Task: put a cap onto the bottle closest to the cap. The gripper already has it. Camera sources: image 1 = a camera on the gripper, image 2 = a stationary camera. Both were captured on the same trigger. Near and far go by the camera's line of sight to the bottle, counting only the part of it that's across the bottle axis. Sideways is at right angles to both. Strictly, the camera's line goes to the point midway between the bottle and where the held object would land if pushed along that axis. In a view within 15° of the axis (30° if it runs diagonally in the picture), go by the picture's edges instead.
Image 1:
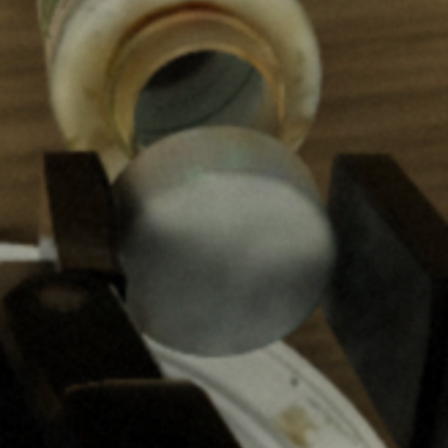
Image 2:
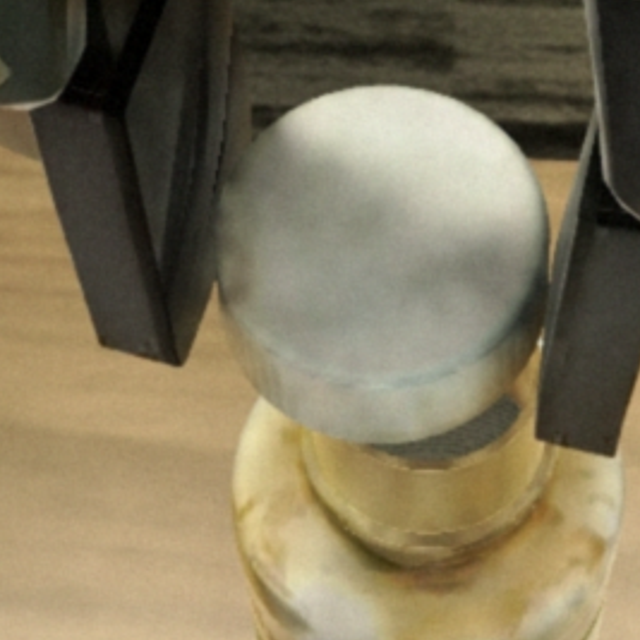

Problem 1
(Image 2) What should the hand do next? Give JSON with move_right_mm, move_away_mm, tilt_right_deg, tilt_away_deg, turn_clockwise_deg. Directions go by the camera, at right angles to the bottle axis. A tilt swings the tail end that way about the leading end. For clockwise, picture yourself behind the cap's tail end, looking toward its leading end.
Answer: {"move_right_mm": 4.1, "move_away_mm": 6.2, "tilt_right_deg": 0, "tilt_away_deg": 11, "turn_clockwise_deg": 0}
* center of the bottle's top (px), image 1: (205, 120)
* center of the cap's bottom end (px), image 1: (208, 221)
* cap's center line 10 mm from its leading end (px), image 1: (223, 264)
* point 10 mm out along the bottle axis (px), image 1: (216, 140)
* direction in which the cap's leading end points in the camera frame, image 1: [-0.02, -0.48, 0.87]
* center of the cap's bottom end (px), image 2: (384, 288)
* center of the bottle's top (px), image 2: (430, 367)
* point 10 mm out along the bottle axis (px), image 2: (430, 309)
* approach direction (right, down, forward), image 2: [-0.04, 0.66, 0.75]
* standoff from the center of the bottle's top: 22 mm
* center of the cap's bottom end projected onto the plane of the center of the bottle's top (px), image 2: (388, 424)
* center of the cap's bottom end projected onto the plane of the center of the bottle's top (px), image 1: (185, 167)
